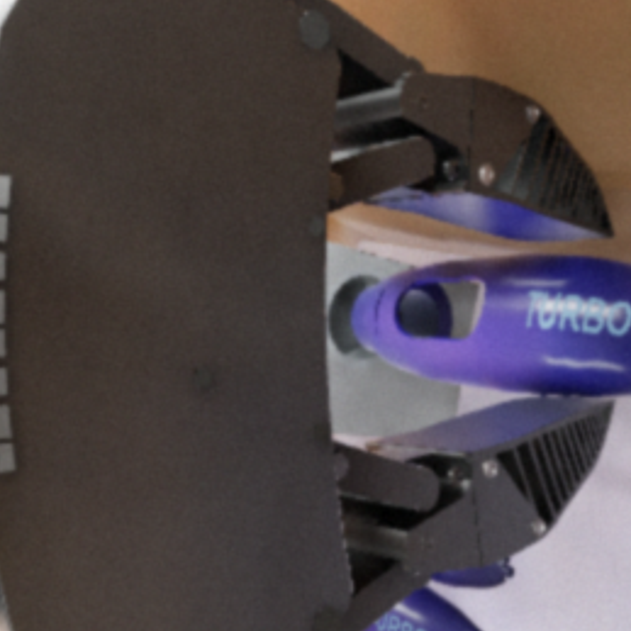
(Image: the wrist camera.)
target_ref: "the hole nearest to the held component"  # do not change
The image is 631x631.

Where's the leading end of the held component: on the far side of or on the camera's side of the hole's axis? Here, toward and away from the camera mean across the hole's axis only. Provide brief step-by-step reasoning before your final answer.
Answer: Leading end at (378, 318), hole at (363, 317)
Gap along the axis ≈ 2.2 mm
Pushed straight in, it lands at (375, 317)
Its miss has a component of 12.1 px away from the camera
Scale that way ≈ 2.2 px/mm
Offset = 12.1 / 2.2 = 5.5 mm
Final answer: far side

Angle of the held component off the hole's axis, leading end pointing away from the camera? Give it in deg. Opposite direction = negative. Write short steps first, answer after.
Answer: Leading end at (378, 318)
50 mm back along its center line: (447, 321)
If it were straight, that would be at (457, 339)
The difference has a component of 12.2 px towards the camera
At about 2.38 px/mm, that's 12.2 / 2.38 = 5.1 mm
Its tail end leans asin(5.1 / 50) = 6° that way, so its leading end points away from the camera
Final answer: 6

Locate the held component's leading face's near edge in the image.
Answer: (350, 311)

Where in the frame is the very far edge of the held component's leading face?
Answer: (405, 325)

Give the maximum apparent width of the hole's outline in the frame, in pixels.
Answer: 86

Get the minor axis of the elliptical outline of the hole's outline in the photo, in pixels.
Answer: 68
